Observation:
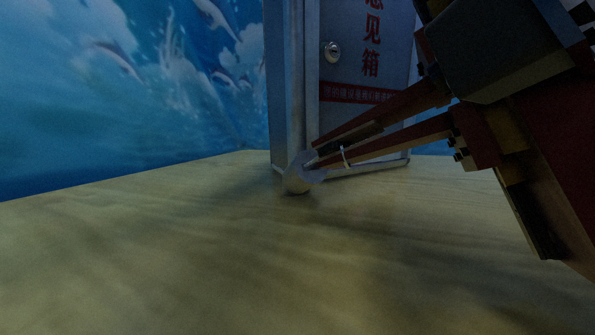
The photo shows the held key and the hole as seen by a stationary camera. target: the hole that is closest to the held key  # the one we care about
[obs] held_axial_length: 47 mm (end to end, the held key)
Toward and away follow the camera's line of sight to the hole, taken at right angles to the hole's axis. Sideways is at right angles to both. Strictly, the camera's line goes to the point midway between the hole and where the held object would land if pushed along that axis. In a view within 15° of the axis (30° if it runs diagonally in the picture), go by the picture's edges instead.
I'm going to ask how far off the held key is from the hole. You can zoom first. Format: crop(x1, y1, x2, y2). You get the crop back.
crop(260, 100, 380, 220)
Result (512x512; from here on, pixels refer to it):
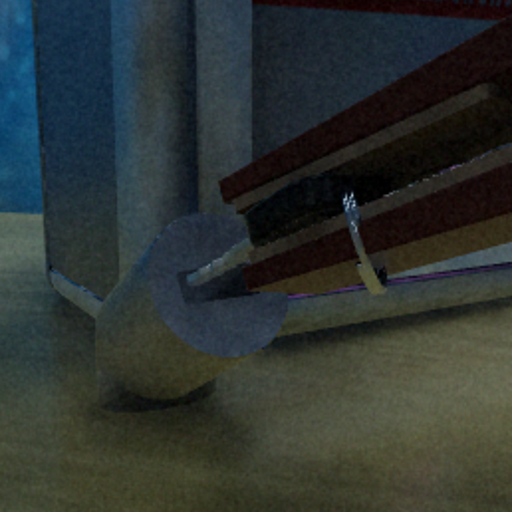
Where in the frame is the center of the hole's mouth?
(220, 282)
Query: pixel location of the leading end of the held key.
(189, 283)
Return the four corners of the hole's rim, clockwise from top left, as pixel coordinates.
(175, 271), (253, 261), (263, 293), (184, 305)
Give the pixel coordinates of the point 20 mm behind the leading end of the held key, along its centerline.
(256, 246)
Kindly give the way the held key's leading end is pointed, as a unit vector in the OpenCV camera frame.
[-0.53, 0.30, 0.79]
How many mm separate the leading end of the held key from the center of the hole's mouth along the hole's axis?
2.6 mm
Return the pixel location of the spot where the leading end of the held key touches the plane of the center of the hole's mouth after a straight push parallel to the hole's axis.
(184, 287)
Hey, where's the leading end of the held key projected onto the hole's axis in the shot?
(225, 278)
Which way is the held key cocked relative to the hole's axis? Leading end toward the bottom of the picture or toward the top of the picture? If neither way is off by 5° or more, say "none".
up
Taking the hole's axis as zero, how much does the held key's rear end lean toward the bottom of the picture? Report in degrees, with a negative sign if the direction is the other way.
9
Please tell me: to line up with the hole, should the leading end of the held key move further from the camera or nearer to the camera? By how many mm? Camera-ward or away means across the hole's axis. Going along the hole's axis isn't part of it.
6.9 mm further
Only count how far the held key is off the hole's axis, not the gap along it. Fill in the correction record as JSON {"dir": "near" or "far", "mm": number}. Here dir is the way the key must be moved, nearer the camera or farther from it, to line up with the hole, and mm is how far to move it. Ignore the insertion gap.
{"dir": "far", "mm": 6.9}
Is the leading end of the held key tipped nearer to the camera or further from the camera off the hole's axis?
nearer
